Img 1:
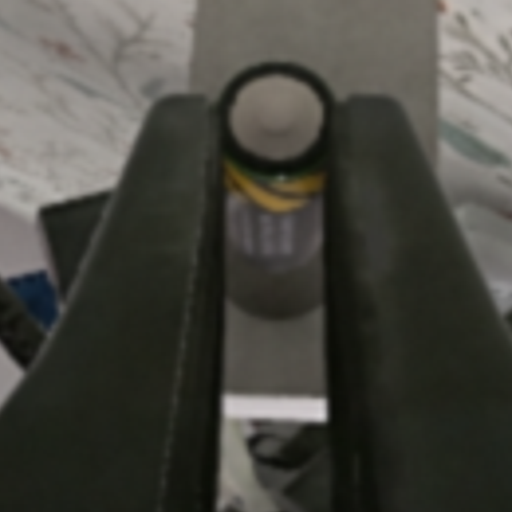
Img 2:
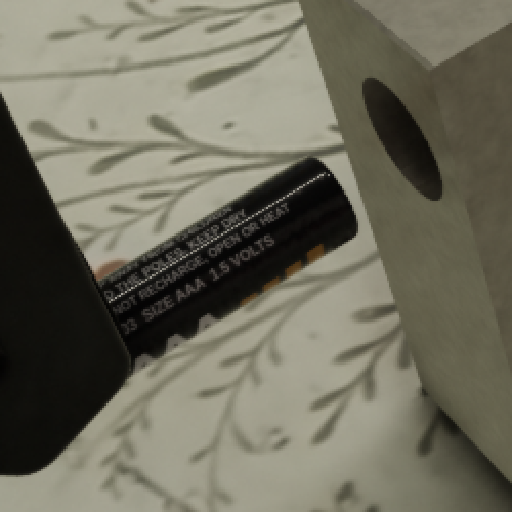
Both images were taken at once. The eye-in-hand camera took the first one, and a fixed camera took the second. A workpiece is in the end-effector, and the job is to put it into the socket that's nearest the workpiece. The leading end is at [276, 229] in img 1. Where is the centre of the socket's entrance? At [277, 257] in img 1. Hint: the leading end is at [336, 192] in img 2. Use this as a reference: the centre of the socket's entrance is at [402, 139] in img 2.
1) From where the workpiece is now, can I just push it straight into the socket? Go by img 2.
Yes. It's lined up and straight, so slide it straight in.
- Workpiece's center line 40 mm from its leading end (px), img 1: [276, 128]
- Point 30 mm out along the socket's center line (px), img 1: [278, 202]
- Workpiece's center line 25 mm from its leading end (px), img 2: [134, 316]
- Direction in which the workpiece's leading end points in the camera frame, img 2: [0.80, -0.48, 0.35]
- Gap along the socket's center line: 9.1 mm
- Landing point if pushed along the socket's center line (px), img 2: [406, 150]
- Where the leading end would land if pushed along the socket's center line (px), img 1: [276, 245]
